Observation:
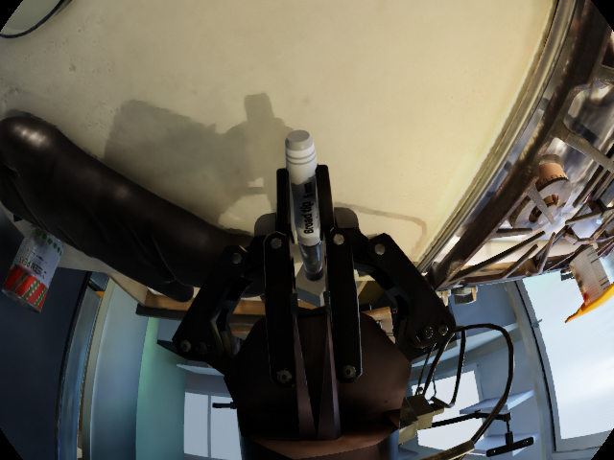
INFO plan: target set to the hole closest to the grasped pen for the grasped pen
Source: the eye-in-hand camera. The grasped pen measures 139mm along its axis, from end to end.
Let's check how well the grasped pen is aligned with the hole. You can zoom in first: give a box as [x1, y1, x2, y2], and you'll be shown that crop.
[260, 200, 360, 300]
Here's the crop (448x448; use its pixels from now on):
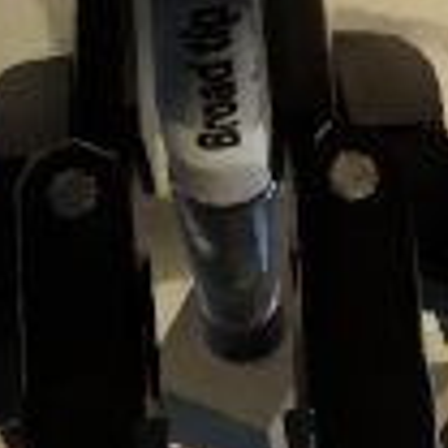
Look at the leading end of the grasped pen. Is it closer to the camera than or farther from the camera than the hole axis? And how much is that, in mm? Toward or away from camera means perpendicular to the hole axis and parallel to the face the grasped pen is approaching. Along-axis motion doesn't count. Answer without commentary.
7.8 mm closer
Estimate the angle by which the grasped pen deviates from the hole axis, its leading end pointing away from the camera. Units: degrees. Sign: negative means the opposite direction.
3.0
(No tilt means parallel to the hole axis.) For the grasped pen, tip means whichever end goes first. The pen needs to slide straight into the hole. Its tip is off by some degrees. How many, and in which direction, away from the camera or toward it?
3.0 degrees, away from the camera.
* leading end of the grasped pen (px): (239, 298)
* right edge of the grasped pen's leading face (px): (276, 293)
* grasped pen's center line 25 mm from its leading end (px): (232, 238)
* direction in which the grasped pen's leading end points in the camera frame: [0.07, 0.57, 0.82]
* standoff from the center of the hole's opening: 25.6 mm
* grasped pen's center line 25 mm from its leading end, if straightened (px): (230, 232)
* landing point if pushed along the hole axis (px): (246, 353)
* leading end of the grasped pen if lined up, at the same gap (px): (236, 265)
